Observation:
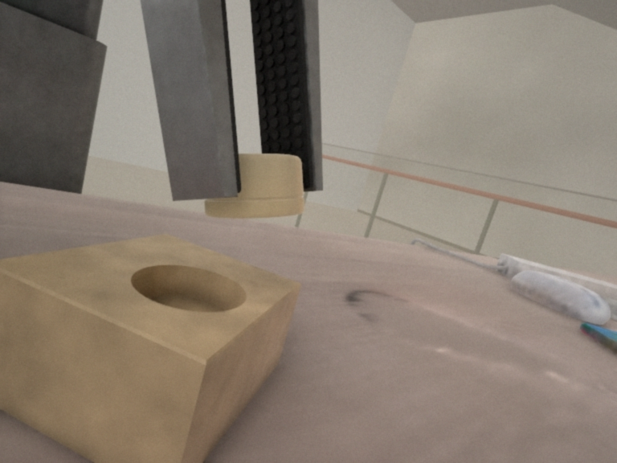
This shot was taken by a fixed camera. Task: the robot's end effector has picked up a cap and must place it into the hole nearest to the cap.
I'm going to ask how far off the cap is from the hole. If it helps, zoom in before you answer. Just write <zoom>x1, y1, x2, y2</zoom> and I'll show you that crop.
<zoom>10, 40, 340, 370</zoom>
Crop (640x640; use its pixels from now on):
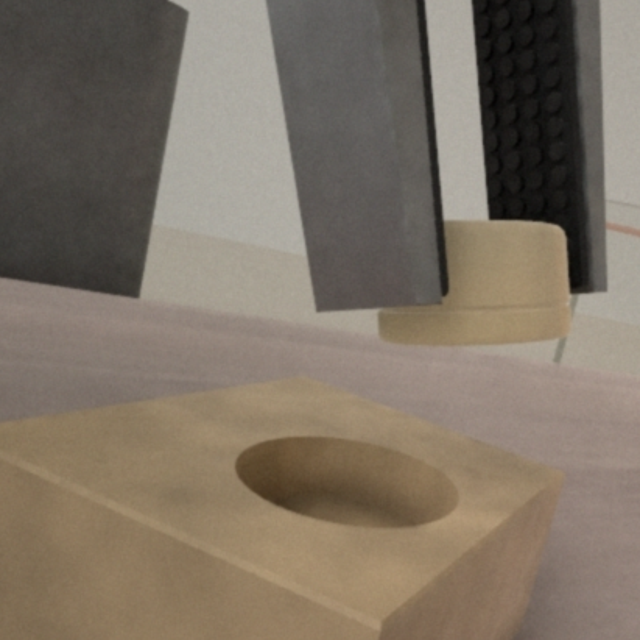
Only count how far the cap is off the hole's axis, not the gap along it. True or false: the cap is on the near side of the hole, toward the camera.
False
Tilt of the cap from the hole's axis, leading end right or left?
Right
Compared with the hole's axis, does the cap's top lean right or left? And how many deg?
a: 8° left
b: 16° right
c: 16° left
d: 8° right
c
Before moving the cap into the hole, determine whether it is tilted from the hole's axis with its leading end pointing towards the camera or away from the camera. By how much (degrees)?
5° towards
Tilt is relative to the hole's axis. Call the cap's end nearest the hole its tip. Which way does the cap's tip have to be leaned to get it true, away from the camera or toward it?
Away
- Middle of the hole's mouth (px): [353, 476]
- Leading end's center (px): [477, 336]
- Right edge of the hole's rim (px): [459, 498]
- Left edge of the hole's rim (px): [240, 453]
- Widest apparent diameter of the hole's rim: 227 px
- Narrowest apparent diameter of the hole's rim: 84 px
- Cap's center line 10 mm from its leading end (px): [474, 272]
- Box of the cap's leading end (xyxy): [379, 328, 571, 346]
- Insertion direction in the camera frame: [-0.28, 0.95, 0.17]
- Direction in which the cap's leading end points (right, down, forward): [0.01, 0.99, 0.14]
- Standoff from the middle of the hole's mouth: 22.3 mm
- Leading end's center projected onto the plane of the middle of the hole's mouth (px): [443, 466]
